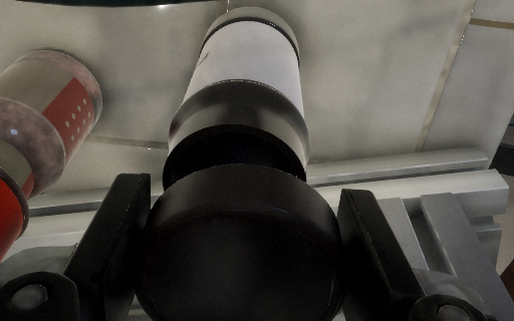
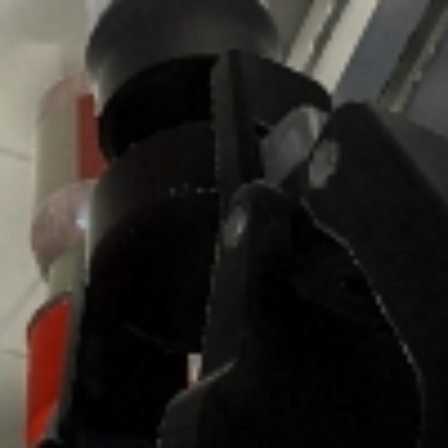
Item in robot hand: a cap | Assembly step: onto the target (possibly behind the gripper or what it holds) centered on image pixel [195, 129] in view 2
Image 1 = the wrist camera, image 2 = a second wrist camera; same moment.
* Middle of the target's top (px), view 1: (234, 187)
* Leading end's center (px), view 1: (242, 244)
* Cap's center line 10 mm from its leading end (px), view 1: (240, 276)
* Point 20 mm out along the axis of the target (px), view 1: (229, 237)
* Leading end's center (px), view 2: (211, 210)
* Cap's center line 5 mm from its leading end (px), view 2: (214, 233)
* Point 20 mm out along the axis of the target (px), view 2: (207, 207)
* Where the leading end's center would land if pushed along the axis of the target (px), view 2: (195, 115)
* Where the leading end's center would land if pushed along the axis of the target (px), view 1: (246, 183)
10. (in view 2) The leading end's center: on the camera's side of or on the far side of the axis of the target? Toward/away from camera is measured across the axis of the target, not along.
Camera's side
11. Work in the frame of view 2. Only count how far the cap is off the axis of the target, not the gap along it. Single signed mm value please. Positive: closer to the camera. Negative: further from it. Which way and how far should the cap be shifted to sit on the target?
-3.8
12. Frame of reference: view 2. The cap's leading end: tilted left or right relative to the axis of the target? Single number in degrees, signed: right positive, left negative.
0
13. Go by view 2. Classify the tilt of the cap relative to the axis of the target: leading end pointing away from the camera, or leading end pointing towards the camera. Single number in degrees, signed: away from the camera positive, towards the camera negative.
1
